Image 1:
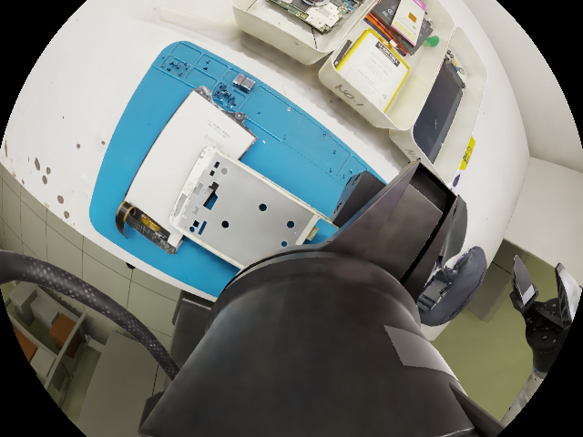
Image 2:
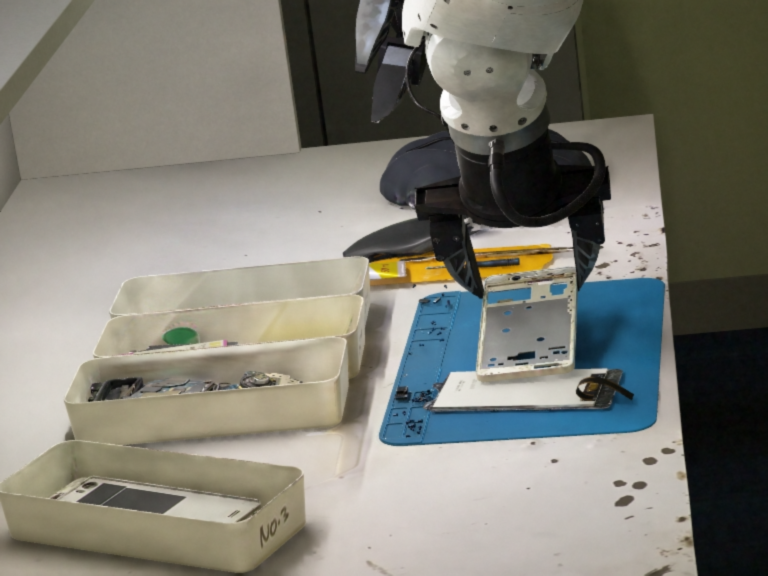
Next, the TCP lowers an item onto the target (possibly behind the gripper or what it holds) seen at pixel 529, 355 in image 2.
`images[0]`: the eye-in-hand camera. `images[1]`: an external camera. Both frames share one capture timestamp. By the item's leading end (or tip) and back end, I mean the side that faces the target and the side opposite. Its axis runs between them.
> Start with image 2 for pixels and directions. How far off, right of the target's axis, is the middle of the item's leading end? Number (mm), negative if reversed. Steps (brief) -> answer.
Leading end at [529, 325], target at [529, 355]
Gap along the axis ≈ 20.7 mm
Pushed straight on, it lands at [531, 350]
Its miss has a component of 2.9 px right
Scale that way ≈ 1.3 px/mm
Offset = 2.9 / 1.3 = 2.2 mm
So: 2.2
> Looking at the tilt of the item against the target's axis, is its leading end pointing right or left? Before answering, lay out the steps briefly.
Leading end at [529, 325]
10 mm back along its center line: [527, 314]
If it were straight, that would be at [527, 313]
The difference has a component of 0.8 px left
At about 1.3 px/mm, that's 0.8 / 1.3 = 0.6 mm
Its back end leans asin(0.6 / 10) = 3° that way, so its leading end points right
So: Right
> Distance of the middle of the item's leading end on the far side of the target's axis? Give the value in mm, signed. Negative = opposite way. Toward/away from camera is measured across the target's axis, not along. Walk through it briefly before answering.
Image 2: leading end at [529, 325], target at [529, 355]
Image 1: leading end at [262, 230], target at [250, 214]
Let g be the gap along the axis, d the offset away from image 2's camera, and s the offset to the right in image 2
s ≈ 2.2 mm
In image 2 it looks 23.0 mm out along the axis: 0.93 g + 0.38 d = 23.0
In image 1 it looks 7.6 mm across the axis (right is positive): 0.85 d - 0.53 s = 7.6
Solving: g = 20.5 mm, d = 10.3 mm
So: 10.3
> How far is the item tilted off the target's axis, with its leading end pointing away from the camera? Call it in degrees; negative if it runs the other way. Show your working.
If it were straight, the item would be seen about 69° from end-on
It's seen about 59° from end-on
Its back end leans 69 - 59 = 10° toward the camera, so its leading end points away from the camera
So: 10
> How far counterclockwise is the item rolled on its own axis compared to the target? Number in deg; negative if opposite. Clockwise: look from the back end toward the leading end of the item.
1
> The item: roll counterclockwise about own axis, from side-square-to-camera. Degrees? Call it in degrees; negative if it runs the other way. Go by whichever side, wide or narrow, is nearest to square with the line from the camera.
-7
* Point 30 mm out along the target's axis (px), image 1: [252, 227]
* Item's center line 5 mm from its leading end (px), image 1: [262, 232]
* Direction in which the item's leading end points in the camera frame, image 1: [-0.10, -0.22, 0.97]
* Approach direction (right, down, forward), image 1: [-0.22, -0.34, 0.91]
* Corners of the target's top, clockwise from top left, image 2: [421, 293], [665, 276], [657, 429], [374, 446]
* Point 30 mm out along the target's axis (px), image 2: [525, 319]
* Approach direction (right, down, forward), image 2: [0.12, 0.93, 0.34]
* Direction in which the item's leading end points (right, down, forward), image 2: [0.18, 0.85, 0.49]
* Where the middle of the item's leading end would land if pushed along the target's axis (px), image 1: [260, 221]
